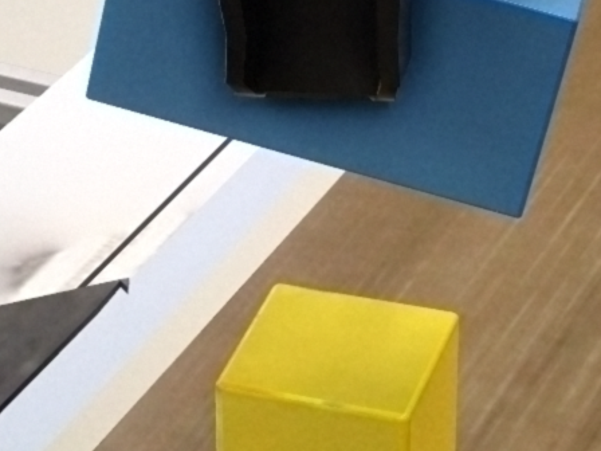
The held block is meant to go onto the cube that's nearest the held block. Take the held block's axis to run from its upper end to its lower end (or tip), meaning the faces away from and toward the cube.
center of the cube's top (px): (339, 347)
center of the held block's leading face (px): (320, 114)
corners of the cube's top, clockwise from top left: (272, 279), (463, 310), (412, 420), (211, 385)
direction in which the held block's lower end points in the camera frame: [-0.20, 0.86, 0.48]
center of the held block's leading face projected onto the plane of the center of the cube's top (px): (320, 349)

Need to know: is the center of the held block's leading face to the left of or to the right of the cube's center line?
left

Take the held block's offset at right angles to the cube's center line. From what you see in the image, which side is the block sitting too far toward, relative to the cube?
The left

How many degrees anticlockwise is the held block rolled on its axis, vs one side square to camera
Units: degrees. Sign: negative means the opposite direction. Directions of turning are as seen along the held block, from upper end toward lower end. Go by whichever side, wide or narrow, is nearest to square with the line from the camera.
-4

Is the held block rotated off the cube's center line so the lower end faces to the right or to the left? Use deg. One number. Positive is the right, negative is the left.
-12

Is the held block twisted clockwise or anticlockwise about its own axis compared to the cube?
anticlockwise

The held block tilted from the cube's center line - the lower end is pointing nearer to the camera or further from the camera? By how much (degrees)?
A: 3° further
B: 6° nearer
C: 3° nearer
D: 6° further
C

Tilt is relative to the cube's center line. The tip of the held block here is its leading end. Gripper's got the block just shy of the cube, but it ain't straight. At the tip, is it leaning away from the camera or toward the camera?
Toward
